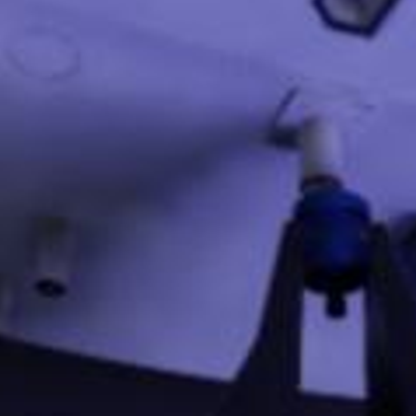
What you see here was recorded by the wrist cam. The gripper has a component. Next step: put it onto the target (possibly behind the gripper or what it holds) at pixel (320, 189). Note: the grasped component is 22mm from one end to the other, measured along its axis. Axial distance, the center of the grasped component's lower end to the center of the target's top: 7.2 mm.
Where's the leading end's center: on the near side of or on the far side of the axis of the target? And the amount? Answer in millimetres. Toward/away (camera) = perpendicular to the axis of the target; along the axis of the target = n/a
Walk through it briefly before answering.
Leading end at [331, 209], target at [320, 189]
Gap along the axis ≈ 7.2 mm
Pushed straight on, it lands at [329, 178]
Its miss has a component of 10.8 px to the near side
Scale that way ≈ 2.92 px/mm
Offset = 10.8 / 2.92 = 3.7 mm
Answer: Near side, 3.7 mm
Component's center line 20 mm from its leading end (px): [334, 304]
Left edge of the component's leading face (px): [291, 210]
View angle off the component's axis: 57 deg
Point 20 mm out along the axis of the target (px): [324, 279]
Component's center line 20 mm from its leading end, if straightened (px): [335, 305]
